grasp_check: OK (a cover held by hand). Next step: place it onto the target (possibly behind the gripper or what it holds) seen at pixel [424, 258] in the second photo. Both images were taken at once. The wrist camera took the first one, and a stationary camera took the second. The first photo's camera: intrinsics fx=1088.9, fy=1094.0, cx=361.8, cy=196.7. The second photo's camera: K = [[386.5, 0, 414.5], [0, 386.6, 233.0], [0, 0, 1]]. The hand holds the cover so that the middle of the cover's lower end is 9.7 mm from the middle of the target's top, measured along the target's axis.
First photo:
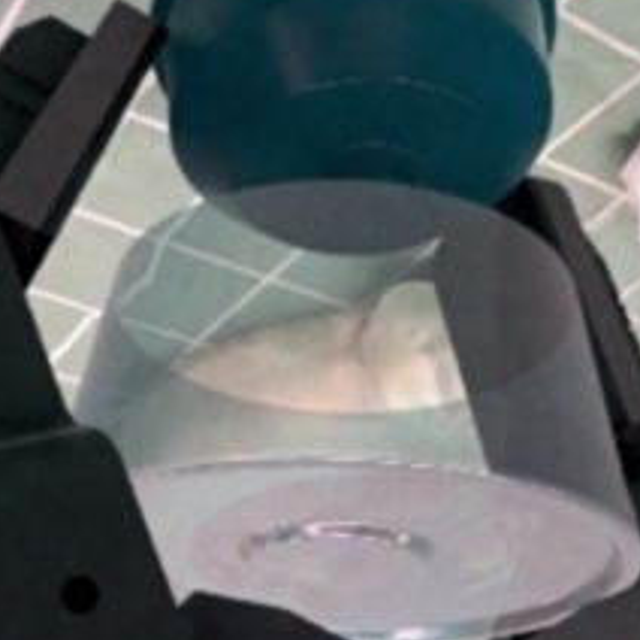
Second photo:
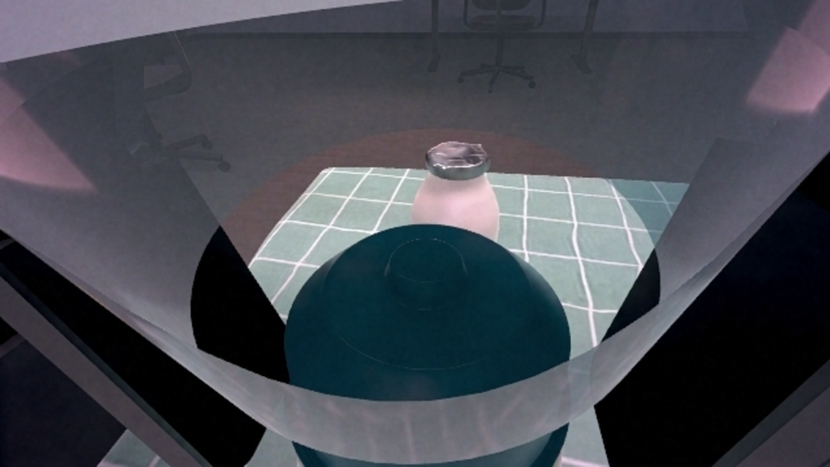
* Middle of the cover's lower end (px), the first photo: (344, 315)
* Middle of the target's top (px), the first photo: (369, 207)
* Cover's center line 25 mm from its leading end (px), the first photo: (336, 559)
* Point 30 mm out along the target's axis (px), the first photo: (393, 474)
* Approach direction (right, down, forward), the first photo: [-0.07, -0.78, 0.63]
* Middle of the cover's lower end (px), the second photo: (417, 227)
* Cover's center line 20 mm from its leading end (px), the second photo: (397, 30)
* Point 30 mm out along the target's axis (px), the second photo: (421, 10)
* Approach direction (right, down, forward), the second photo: [0.02, 0.81, 0.59]
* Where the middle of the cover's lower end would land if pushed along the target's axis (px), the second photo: (419, 290)
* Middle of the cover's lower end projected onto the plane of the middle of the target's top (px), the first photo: (339, 240)
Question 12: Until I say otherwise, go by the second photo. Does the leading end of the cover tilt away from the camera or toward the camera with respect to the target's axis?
Away
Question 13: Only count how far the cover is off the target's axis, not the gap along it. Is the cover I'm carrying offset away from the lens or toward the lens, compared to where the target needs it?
It's offset toward the lens.
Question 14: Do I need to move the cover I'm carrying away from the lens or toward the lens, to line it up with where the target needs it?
I need to move it away from the lens.
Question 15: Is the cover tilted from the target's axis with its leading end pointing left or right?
Right
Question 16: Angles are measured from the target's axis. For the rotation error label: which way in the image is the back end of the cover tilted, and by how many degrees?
Left, 3°
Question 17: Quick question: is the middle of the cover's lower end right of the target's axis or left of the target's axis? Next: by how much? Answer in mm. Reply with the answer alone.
Left, 0.8 mm
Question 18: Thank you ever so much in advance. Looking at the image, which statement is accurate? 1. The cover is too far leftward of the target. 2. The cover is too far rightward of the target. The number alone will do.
1
